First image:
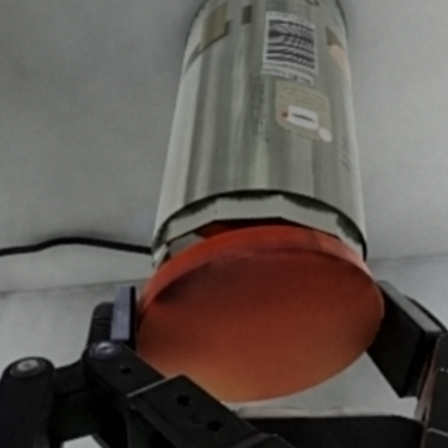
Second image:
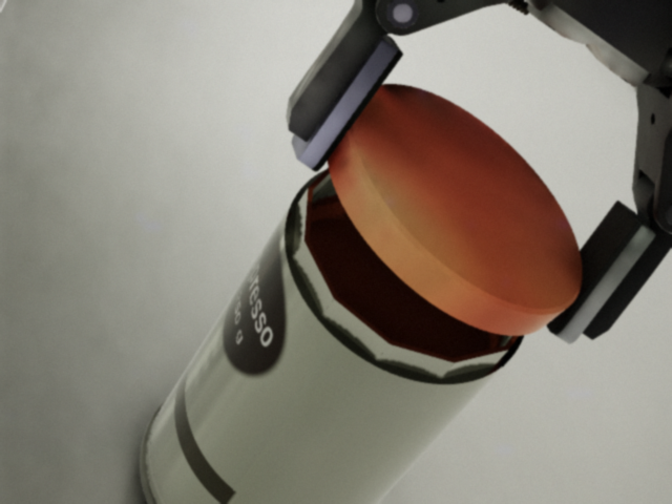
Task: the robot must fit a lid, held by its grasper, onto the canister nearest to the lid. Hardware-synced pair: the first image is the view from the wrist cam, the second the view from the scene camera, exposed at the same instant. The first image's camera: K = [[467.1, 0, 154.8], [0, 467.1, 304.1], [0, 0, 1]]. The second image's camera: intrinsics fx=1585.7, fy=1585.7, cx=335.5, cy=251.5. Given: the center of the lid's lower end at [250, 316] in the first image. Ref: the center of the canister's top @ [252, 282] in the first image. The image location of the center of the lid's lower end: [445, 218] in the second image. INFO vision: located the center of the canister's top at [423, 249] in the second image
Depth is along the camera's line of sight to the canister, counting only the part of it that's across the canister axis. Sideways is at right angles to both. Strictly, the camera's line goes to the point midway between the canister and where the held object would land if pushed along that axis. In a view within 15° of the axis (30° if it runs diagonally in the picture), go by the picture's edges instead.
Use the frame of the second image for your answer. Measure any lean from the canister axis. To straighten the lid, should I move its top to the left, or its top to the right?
Top to the left
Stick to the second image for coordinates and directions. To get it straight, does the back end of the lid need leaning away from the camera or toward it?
Toward the camera
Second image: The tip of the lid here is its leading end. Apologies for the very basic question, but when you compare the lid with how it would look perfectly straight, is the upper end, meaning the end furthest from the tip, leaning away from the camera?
Yes
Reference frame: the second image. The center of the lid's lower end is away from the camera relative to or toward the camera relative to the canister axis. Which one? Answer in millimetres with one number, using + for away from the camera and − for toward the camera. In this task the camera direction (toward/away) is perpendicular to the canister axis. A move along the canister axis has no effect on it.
+0.4
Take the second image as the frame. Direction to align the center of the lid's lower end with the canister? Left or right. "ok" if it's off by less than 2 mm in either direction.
ok
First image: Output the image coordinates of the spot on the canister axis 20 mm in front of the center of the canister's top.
[250, 335]
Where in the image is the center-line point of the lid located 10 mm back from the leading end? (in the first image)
[256, 341]
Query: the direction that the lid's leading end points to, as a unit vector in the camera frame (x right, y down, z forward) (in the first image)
[-0.03, -0.75, 0.66]
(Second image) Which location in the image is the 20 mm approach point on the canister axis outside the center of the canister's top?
[457, 205]
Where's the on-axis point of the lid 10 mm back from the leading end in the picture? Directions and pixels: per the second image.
[469, 193]
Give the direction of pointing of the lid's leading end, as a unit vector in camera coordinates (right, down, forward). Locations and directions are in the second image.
[-0.58, 0.62, 0.53]
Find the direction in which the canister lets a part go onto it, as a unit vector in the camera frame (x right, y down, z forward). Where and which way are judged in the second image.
[-0.39, 0.57, 0.72]
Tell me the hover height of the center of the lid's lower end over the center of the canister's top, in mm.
13.6
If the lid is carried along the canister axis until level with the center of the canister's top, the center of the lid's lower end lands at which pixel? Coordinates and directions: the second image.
[422, 247]
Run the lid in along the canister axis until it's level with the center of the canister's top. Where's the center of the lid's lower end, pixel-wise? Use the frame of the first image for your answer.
[252, 281]
